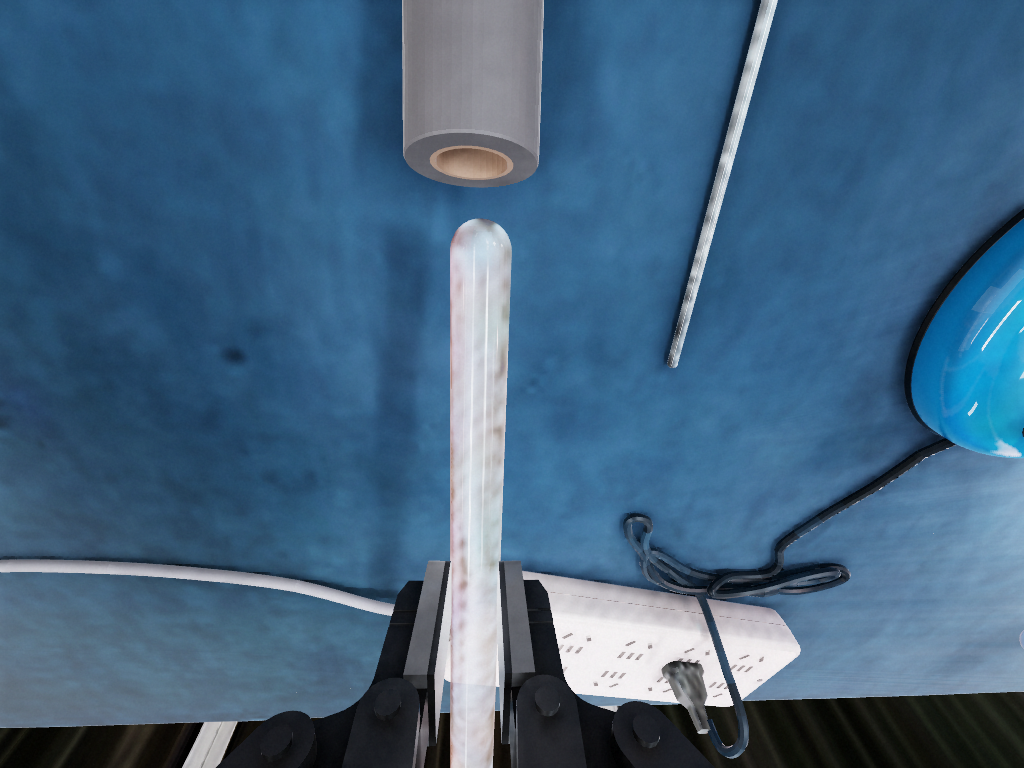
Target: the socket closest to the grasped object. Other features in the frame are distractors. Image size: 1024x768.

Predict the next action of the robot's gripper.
Tilt the grasped object's tail end 9° towards the camera, pivoting on its leading end. Move the grasped object 2.5 mm left. Then push it straight in.
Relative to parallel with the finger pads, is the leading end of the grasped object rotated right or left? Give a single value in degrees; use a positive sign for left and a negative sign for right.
0
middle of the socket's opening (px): (471, 164)
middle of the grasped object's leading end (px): (481, 218)
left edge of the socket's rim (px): (435, 162)
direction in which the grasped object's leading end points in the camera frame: [0.04, -0.96, -0.26]
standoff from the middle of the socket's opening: 12.3 mm
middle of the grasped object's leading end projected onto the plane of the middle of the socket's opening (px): (482, 165)
